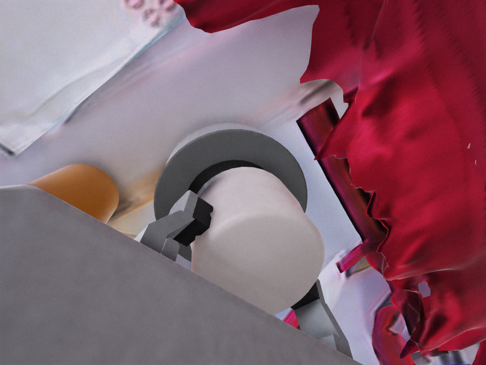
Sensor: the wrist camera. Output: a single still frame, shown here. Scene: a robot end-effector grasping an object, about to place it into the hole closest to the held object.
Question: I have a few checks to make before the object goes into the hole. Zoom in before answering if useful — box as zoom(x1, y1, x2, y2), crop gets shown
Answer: zoom(140, 130, 320, 310)
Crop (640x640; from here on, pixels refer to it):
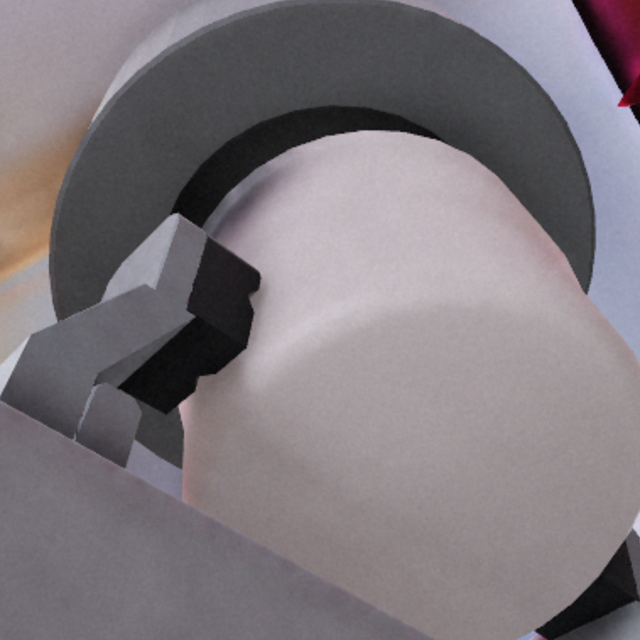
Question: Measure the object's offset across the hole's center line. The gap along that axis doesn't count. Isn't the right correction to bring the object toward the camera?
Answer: No
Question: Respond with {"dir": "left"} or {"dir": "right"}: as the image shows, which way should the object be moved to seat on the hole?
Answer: {"dir": "left"}
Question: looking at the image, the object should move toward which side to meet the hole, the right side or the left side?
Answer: the left side
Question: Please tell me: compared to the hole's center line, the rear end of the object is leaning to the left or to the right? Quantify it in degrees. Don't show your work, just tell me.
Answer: right, 1°
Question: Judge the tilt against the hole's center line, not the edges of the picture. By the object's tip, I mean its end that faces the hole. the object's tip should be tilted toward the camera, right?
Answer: no
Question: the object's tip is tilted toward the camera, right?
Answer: yes
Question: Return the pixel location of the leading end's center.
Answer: [366, 305]
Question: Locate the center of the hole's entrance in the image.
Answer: [334, 274]
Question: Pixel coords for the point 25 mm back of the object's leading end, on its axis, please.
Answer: [391, 378]
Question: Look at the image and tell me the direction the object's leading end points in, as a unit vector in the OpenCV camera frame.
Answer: [-0.17, -0.37, 0.91]
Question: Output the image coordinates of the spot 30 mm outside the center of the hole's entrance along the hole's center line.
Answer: [353, 345]
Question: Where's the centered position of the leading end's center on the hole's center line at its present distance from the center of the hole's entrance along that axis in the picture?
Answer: [345, 317]
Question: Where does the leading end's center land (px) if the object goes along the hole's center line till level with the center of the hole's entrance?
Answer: [353, 264]
